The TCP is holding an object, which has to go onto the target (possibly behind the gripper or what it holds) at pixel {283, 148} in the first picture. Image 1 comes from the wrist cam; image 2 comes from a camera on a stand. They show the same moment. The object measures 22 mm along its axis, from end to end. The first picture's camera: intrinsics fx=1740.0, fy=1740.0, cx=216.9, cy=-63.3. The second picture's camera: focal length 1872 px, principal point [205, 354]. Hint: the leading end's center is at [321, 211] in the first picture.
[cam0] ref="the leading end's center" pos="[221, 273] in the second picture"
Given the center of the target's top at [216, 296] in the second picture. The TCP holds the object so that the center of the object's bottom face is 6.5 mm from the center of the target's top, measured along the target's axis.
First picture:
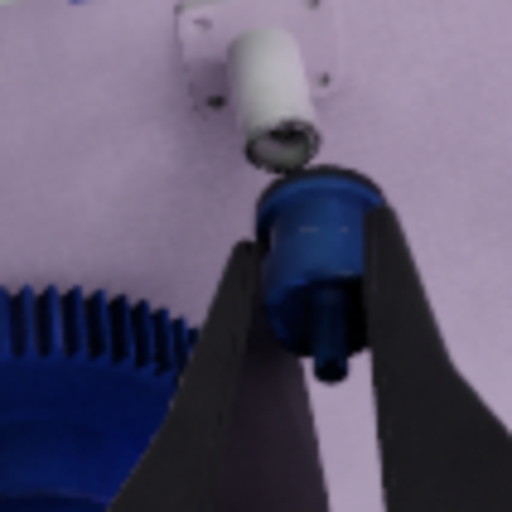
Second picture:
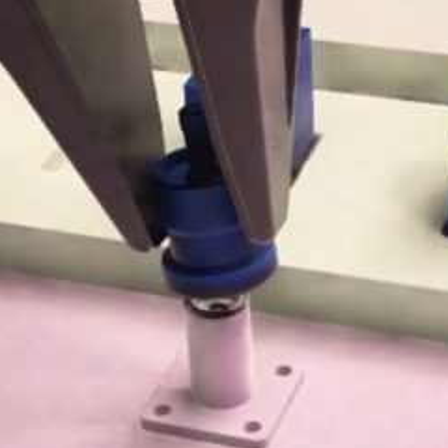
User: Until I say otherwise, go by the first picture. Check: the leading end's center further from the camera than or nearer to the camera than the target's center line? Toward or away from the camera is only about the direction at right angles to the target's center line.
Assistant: Further
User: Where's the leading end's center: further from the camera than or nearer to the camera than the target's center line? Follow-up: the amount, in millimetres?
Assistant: Further, 3.9 mm
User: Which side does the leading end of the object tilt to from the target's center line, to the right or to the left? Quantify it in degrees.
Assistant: Right, 7 degrees
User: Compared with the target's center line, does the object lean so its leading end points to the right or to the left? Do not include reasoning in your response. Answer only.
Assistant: Right
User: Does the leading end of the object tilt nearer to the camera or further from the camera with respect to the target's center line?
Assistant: Further
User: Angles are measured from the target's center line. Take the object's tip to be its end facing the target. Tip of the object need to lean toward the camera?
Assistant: Yes
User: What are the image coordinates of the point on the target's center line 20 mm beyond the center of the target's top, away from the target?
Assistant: [317, 294]
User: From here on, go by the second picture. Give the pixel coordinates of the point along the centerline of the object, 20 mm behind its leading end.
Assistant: [195, 123]
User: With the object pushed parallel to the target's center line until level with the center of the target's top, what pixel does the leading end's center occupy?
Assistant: [224, 316]
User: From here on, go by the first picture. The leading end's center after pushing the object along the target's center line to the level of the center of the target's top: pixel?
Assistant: [310, 167]
